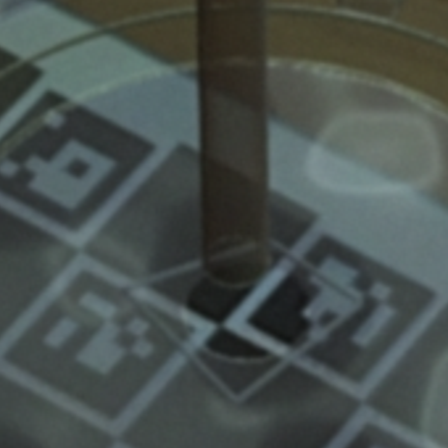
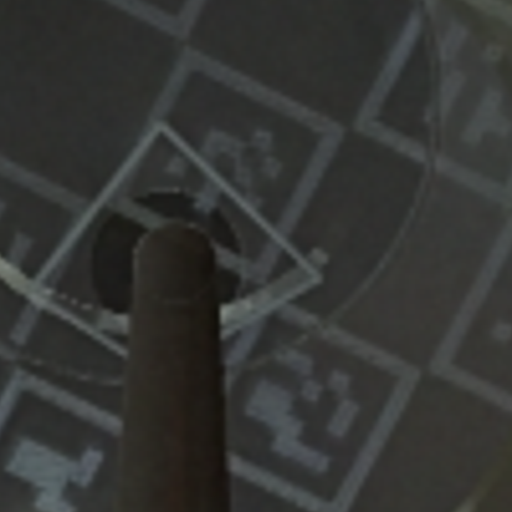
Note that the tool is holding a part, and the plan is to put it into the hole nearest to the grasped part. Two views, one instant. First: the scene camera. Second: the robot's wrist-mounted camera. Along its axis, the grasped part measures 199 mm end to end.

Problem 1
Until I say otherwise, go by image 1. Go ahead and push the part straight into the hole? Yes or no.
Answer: Yes. It's lined up and straight, so push it straight in.
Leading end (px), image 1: [236, 263]
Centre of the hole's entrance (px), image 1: [234, 314]
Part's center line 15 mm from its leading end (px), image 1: [234, 146]
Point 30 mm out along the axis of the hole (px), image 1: [231, 86]
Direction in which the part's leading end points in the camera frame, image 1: [-0.01, 0.69, 0.73]
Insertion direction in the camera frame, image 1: [-0.01, 0.67, 0.74]
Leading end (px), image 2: [176, 262]
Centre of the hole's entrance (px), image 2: [180, 252]
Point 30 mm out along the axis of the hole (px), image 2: [176, 325]
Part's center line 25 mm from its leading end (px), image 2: [175, 333]
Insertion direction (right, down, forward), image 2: [-0.02, -0.15, 0.99]
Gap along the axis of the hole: 7.5 mm
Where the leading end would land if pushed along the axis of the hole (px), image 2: [177, 246]
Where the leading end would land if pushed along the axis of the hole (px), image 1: [236, 318]
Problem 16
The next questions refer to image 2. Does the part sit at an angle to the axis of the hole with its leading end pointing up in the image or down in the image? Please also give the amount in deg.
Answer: 1° up
